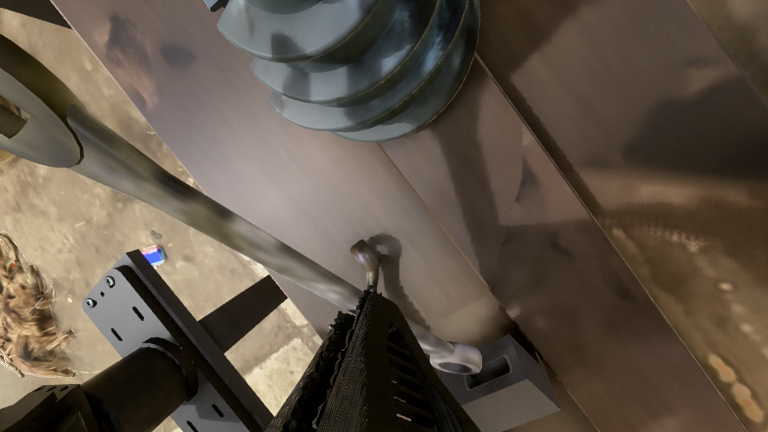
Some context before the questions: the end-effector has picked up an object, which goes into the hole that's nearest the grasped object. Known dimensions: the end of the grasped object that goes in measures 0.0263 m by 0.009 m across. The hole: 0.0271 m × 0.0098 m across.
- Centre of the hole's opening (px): (486, 372)
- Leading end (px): (469, 366)
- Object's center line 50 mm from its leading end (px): (409, 332)
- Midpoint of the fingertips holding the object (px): (368, 307)
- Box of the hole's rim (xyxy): [464, 355, 511, 390]
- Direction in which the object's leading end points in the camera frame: [0.69, 0.55, 0.47]
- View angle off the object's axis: 36°
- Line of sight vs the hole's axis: 36°
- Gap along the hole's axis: 1.55 cm
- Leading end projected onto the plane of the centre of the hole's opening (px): (484, 378)

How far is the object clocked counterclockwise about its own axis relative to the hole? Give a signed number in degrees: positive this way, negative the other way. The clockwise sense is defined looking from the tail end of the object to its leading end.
-21

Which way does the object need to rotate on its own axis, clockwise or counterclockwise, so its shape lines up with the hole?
Counterclockwise

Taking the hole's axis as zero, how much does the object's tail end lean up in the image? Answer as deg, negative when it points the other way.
-6

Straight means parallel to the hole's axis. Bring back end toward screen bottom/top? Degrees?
Toward screen top, 6°

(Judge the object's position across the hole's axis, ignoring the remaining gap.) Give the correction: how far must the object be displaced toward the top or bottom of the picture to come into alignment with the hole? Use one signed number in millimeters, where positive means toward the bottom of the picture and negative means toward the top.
-3.3 mm

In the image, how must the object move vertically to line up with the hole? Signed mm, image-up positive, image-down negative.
+3.3 mm

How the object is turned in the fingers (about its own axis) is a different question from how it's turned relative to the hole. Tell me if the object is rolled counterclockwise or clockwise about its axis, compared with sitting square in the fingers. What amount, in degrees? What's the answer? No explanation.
Clockwise, 23°

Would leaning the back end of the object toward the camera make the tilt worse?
Yes
